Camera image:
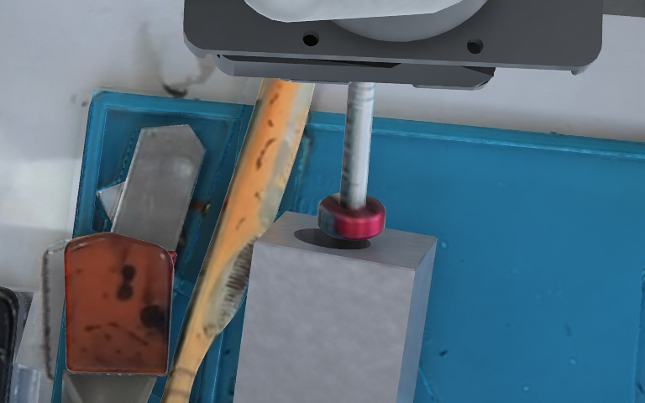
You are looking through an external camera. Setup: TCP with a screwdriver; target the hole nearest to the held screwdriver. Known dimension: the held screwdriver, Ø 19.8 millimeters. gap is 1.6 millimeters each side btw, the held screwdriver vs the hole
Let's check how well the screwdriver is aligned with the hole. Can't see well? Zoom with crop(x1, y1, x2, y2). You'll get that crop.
crop(260, 20, 510, 270)
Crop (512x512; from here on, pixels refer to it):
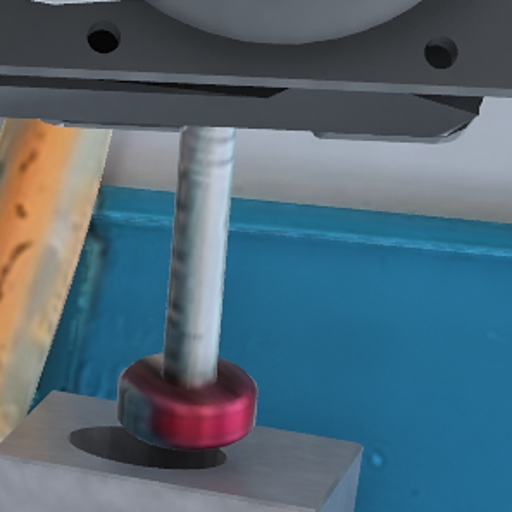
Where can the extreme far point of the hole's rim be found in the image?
[150, 429]
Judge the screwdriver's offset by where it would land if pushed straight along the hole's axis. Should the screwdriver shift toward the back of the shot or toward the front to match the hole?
Toward the front
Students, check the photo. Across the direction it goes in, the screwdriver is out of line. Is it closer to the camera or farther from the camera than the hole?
Farther
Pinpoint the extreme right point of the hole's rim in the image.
[227, 458]
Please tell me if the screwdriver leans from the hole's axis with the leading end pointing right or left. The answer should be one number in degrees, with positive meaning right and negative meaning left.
3
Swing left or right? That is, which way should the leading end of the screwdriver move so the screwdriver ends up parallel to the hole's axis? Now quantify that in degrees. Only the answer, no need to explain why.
left, 3 deg
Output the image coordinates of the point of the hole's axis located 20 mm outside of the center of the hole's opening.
[166, 312]
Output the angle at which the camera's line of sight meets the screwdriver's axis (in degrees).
64 deg
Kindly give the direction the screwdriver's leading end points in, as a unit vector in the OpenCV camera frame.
[-0.07, 0.90, 0.43]
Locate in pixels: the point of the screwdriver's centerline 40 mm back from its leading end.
[205, 167]
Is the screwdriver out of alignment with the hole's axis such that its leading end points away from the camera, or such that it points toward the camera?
away
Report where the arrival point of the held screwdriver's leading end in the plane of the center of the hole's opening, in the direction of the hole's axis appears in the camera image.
[181, 449]
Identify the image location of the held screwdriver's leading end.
[185, 423]
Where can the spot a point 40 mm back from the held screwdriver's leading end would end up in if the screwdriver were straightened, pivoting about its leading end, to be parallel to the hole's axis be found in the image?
[223, 151]
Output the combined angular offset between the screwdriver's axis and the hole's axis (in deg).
13 deg
